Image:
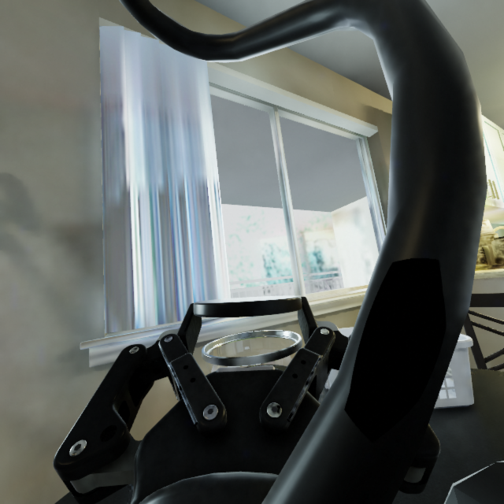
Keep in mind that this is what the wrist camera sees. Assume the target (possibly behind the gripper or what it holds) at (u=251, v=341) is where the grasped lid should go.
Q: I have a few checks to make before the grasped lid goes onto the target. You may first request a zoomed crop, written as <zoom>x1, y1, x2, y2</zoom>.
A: <zoom>150, 240, 330, 420</zoom>
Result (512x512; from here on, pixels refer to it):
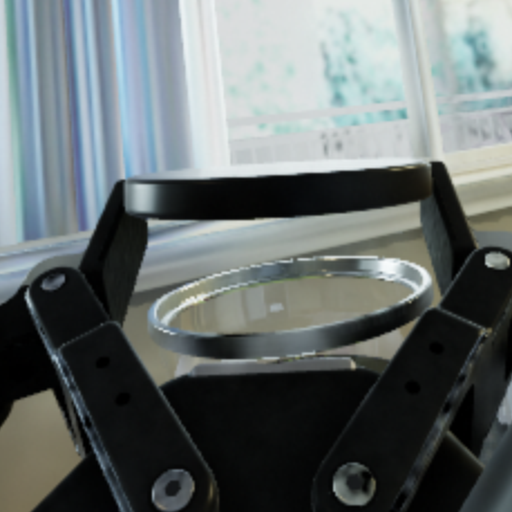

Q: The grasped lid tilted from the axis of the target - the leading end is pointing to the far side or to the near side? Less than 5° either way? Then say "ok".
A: ok

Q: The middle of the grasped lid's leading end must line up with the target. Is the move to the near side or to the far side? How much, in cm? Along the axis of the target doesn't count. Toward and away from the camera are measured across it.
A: Can't tell exactly from this view: probably between 0.20 cm to the near side and 0.90 cm to the far side. A closer look or another angle would help.

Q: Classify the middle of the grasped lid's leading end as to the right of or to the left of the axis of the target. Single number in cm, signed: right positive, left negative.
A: 0.00

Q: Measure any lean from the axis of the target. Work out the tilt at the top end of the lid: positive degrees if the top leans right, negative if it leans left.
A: +4°

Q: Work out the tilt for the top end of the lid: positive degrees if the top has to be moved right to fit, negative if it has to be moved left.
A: -4°

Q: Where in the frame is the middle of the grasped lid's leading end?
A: (280, 201)

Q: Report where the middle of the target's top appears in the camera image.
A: (289, 288)

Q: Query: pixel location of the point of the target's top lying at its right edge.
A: (428, 270)

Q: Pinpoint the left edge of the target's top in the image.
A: (148, 306)

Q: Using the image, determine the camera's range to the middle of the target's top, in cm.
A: 18.5 cm

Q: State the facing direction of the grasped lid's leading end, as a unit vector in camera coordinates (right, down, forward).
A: [0.06, 0.98, -0.17]

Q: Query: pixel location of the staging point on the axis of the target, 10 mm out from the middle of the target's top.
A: (285, 249)

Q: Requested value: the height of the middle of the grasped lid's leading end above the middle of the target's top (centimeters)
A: 2.34 cm

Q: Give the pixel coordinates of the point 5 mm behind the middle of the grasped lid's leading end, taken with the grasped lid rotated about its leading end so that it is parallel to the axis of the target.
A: (278, 182)

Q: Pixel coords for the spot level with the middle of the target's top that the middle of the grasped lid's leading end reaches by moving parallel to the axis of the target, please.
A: (290, 291)
